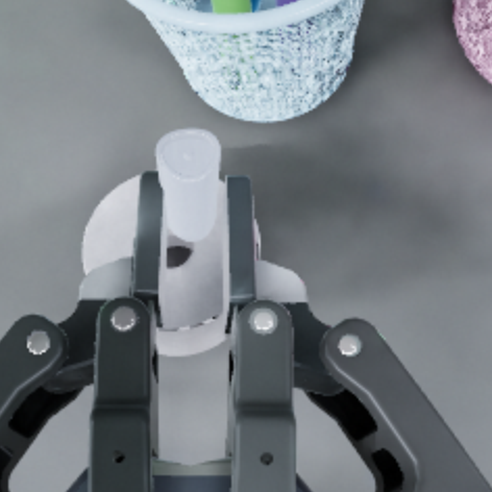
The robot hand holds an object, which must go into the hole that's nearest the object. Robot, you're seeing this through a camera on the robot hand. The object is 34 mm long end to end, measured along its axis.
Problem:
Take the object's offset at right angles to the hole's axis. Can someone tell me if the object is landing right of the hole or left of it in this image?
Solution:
It's landing right of it.

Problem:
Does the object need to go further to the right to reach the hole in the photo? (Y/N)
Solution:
N

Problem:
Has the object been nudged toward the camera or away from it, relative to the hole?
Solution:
Toward it

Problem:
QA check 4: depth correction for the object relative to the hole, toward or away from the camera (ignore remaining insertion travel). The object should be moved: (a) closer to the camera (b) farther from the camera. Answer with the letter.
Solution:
b

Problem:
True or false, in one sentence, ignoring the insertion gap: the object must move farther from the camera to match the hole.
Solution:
True, it must move farther from the camera.
